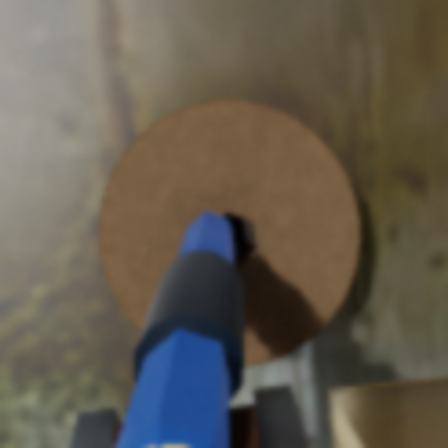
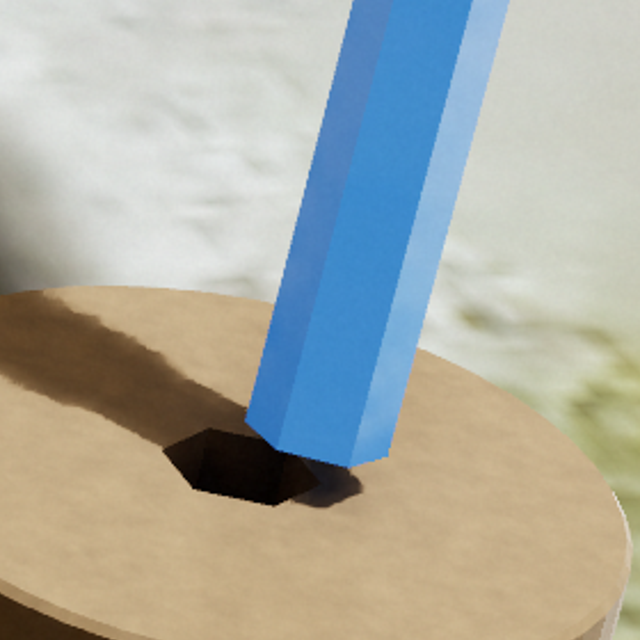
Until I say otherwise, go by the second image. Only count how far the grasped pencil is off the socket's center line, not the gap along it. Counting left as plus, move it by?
4.3 mm

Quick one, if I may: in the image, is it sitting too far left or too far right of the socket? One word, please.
right

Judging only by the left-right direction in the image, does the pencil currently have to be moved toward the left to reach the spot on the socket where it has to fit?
Yes

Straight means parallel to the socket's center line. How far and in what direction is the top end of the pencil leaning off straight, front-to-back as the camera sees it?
8° away from the camera

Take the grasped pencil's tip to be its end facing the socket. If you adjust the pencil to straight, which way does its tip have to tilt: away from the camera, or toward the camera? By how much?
Away from the camera, 8 degrees

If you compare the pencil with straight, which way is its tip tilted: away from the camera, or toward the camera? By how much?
Toward the camera, 8 degrees

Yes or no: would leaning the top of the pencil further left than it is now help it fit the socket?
yes
